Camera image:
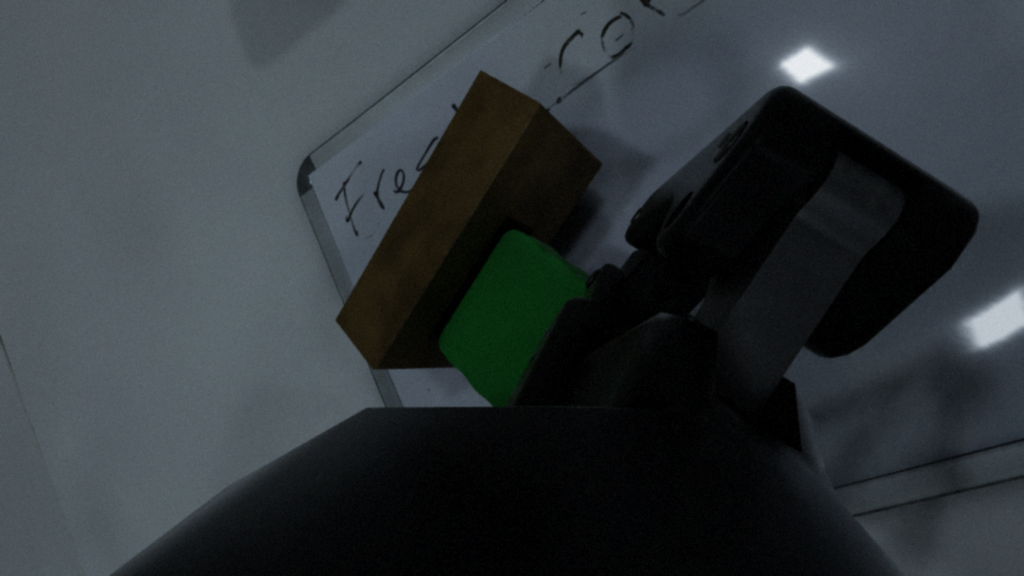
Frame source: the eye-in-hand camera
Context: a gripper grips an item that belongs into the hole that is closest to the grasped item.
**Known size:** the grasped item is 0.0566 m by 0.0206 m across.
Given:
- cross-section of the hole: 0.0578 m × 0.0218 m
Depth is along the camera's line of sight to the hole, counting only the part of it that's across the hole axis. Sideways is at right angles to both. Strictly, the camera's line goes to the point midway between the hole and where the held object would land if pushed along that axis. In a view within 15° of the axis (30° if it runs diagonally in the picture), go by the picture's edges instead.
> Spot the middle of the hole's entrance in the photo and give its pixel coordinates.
[481, 283]
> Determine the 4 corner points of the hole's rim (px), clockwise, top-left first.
[506, 215], [535, 229], [461, 340], [427, 338]
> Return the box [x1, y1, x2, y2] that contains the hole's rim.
[427, 215, 535, 340]
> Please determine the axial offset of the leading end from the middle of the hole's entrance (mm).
3
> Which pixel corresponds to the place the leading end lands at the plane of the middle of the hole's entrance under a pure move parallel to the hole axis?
[481, 285]
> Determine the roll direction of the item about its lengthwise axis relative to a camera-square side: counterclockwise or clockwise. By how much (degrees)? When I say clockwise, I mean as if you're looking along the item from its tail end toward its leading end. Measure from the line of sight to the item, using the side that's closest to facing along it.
17° counterclockwise
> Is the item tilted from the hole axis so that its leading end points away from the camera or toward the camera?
Away
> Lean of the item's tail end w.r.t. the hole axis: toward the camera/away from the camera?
Toward
